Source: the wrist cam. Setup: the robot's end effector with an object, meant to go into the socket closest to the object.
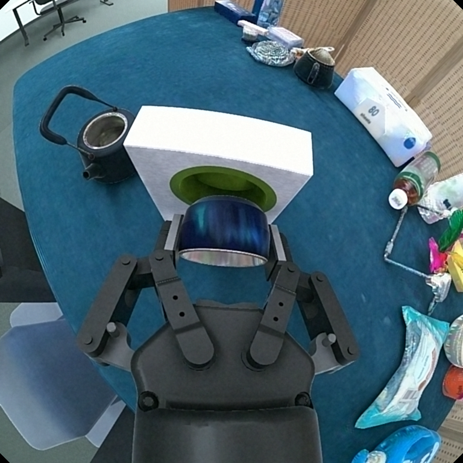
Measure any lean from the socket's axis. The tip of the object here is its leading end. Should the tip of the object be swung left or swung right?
It should be swung right.
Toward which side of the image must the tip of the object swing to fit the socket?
Right
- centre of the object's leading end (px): (227, 209)
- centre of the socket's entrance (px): (222, 196)
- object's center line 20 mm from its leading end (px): (224, 236)
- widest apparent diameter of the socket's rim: 89 px
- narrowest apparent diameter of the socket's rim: 39 px
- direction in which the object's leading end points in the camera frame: [0.08, -0.95, 0.29]
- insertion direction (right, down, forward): [0.14, -0.95, 0.28]
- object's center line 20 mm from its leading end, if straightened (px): (222, 236)
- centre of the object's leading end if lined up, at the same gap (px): (220, 207)
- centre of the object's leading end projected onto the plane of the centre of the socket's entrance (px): (228, 199)
